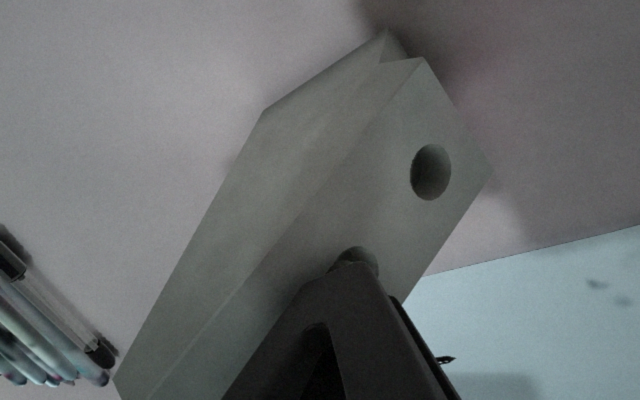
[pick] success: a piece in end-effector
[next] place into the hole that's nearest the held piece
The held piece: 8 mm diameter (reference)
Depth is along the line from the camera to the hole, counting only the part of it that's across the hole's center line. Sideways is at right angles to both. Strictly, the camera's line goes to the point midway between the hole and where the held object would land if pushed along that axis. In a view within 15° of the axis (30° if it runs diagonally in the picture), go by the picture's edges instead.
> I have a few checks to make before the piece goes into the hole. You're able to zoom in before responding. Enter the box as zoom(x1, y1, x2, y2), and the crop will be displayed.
zoom(250, 190, 400, 340)
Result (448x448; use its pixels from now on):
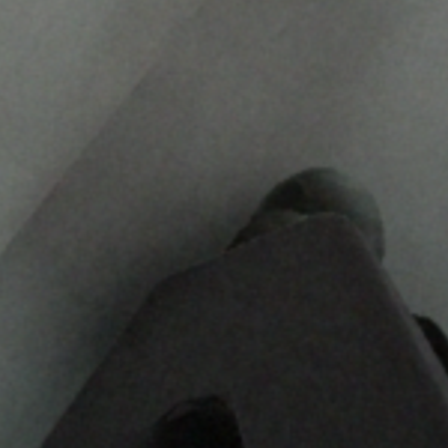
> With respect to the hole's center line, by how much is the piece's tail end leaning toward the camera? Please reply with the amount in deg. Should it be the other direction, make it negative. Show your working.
Leading end at (271, 263)
10 mm back along its center line: (345, 327)
If it were straight, that would be at (363, 304)
The difference has a component of 6.9 px toward the camera
At about 12.07 px/mm, that's 6.9 / 12.07 = 0.6 mm
Its tail end leans asin(0.6 / 10) = 3° that way, so its leading end points away from the camera
So: 3
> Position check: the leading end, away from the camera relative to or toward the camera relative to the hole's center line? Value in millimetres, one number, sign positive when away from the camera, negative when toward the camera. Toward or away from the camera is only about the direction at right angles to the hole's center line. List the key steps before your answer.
Leading end at (271, 263), hole at (312, 258)
Gap along the axis ≈ 1.1 mm
Pushed straight in, it lands at (262, 259)
Its miss has a component of 46.2 px toward the camera
Scale that way ≈ 11.27 px/mm
Offset = 46.2 / 11.27 = 4.1 mm
So: -4.1
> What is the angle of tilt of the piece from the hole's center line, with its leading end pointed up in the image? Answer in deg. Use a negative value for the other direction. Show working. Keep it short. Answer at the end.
Leading end at (271, 263)
10 mm back along its center line: (345, 327)
If it were straight, that would be at (363, 304)
The difference has a component of 28.4 px down in the image
At about 16.27 px/mm, that's 28.4 / 16.27 = 1.7 mm
Its tail end leans asin(1.7 / 10) = 10° that way, so its leading end points up in the image
So: 10
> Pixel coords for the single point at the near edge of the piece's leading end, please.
(226, 243)
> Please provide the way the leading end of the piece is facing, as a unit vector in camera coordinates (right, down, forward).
[-0.42, -0.26, 0.87]
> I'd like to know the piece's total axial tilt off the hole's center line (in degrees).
11°
